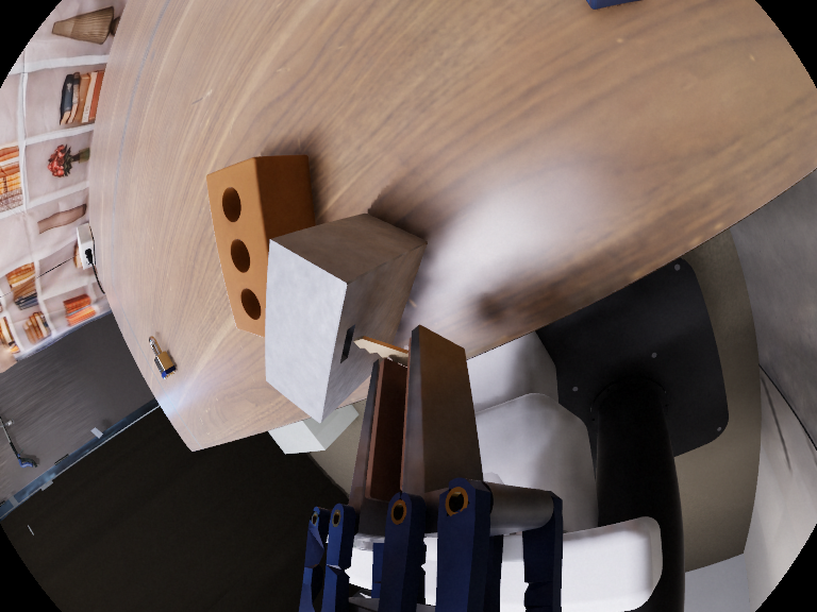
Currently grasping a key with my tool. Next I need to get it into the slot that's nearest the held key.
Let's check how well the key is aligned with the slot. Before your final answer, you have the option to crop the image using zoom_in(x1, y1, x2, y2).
zoom_in(310, 280, 420, 390)
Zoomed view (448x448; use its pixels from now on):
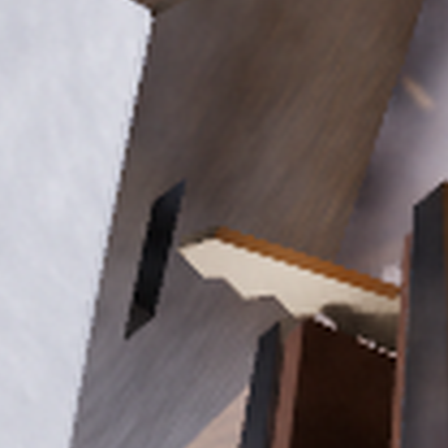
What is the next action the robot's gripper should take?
Swing the key's rear end 13° down in the image and 18° toward the camera, pivoting on its leading end. Twist it 8° clockwise, as seen from its rear end. Move the key 3.1 mm down in the image. Then slide it straight in.
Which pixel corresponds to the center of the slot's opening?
[153, 262]
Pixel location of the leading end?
[180, 241]
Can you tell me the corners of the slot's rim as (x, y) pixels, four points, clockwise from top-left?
[152, 201], [187, 176], [154, 316], [122, 343]
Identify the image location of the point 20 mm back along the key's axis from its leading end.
[378, 310]
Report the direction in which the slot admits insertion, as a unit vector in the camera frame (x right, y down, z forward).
[-0.85, -0.47, 0.26]
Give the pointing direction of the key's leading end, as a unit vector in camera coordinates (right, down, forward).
[-0.94, -0.33, -0.09]
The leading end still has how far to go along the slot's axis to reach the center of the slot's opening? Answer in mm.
1.3 mm
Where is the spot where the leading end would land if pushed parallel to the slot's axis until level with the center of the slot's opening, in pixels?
[169, 234]
